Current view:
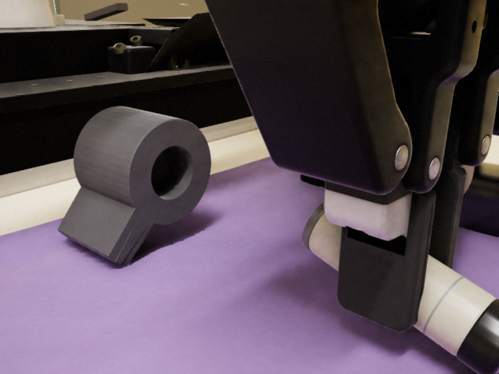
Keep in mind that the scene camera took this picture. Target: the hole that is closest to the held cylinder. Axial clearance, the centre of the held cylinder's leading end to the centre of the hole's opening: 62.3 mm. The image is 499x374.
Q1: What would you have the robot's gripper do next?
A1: Swing the held cylinder's back end 15° toward the top of the picture and 6° to the near side, pivoting on its leading end. Move the held cylinder 5.4 mm to the near side. Then guide it straight in.
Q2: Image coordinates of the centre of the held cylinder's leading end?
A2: [321, 221]
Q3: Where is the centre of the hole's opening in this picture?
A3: [172, 172]
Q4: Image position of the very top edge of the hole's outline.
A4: [181, 146]
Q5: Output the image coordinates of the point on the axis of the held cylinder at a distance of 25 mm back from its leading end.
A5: [390, 269]
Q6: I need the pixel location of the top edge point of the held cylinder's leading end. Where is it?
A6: [337, 195]
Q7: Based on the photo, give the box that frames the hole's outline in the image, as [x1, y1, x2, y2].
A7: [151, 145, 193, 199]
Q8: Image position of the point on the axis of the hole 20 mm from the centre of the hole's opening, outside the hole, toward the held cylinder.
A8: [211, 185]
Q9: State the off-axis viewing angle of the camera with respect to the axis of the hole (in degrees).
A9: 43
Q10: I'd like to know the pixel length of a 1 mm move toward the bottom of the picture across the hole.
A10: 2.7
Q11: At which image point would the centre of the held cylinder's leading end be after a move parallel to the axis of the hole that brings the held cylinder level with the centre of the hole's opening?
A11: [182, 177]
